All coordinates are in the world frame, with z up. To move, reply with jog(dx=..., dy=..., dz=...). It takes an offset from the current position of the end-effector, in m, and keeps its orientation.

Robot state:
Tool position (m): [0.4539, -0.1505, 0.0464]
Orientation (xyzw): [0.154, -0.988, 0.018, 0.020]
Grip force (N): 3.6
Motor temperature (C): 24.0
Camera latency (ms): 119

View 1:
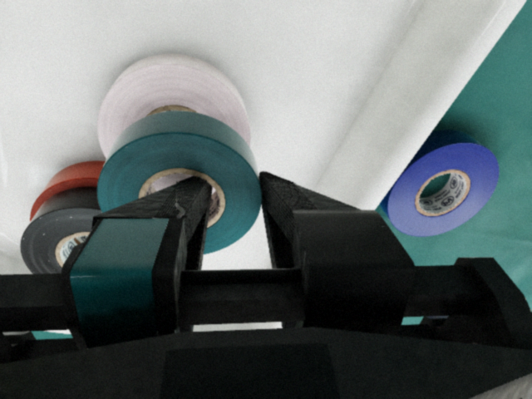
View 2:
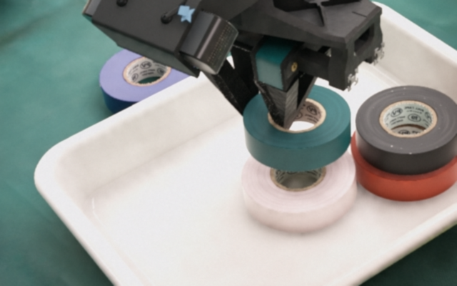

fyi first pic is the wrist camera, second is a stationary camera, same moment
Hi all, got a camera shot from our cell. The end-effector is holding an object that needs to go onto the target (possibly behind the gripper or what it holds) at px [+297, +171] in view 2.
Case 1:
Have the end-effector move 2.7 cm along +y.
jog(dx=0.0000, dy=0.0270, dz=0.0000)
